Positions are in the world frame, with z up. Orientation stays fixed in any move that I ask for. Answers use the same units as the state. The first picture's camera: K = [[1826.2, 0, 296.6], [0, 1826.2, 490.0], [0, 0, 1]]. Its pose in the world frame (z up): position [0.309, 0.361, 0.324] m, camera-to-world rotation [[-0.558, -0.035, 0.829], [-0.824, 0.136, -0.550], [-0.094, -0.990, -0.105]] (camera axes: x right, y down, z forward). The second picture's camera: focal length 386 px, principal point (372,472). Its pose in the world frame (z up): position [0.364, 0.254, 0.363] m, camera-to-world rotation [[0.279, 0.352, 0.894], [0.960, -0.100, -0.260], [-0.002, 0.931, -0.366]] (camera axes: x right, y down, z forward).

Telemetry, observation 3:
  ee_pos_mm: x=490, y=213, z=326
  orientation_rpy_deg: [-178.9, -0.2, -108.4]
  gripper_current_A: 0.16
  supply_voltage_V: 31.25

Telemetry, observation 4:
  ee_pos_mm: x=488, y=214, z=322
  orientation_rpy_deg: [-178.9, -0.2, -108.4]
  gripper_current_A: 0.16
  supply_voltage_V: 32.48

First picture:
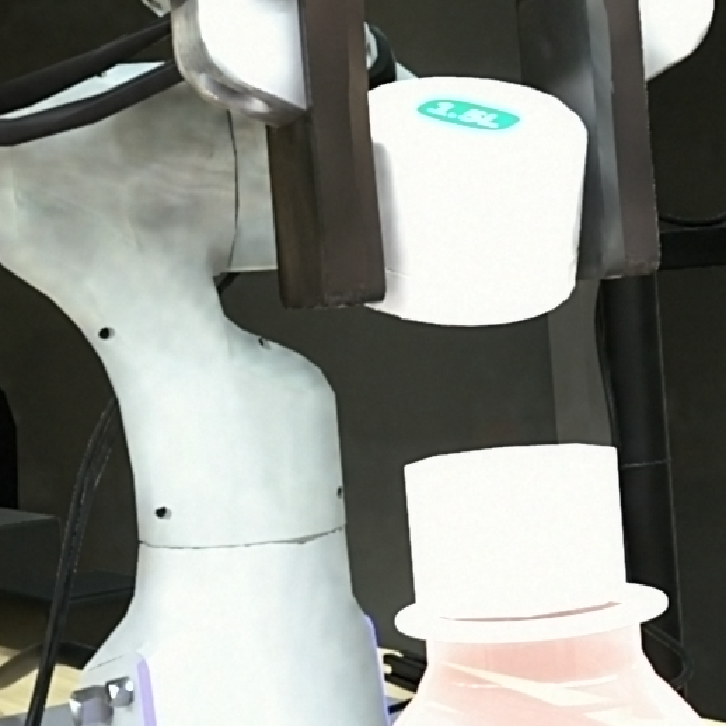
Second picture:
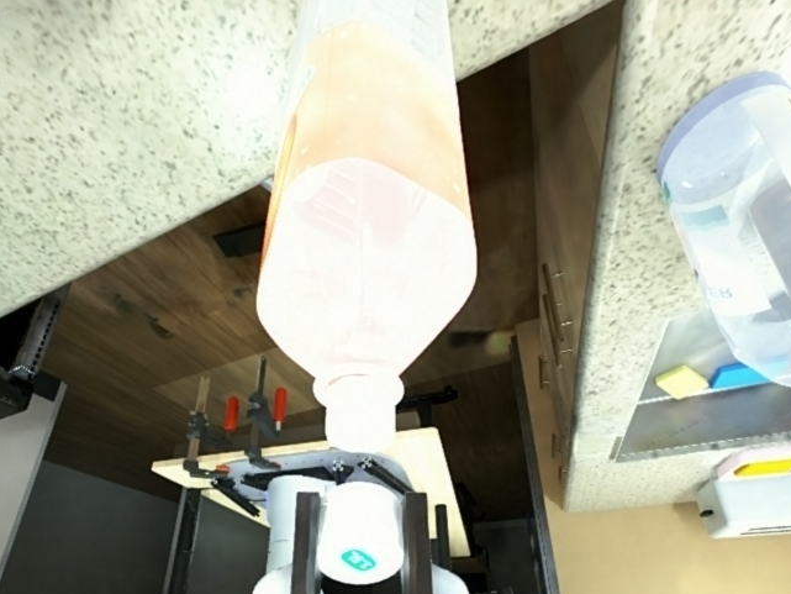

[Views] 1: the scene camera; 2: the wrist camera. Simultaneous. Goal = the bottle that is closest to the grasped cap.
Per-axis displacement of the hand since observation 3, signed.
x=-2, y=1, z=-4
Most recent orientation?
[-178.9, -0.2, -108.4]
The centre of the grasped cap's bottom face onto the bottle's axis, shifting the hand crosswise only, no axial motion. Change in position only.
x=-14, y=5, z=0
